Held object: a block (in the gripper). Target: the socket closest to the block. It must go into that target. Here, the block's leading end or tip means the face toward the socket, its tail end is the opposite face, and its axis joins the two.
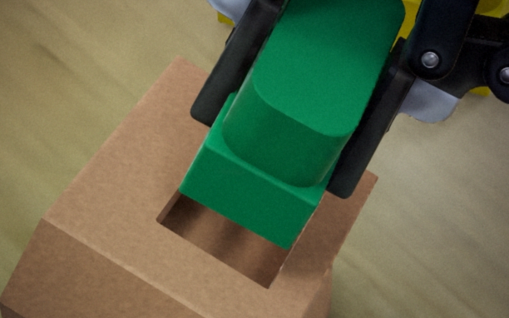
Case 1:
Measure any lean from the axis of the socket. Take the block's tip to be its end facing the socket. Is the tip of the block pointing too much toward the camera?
No
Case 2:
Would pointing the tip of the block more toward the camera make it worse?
No
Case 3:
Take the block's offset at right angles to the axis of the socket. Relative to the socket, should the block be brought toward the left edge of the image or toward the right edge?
It should be brought toward the right edge.
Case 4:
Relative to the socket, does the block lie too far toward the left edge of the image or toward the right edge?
It lies too far toward the left edge.
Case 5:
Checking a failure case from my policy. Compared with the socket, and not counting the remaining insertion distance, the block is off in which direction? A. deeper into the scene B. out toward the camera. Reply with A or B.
B
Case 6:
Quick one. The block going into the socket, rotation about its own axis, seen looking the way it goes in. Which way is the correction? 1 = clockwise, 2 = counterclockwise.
1
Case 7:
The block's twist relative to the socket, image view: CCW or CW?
CCW
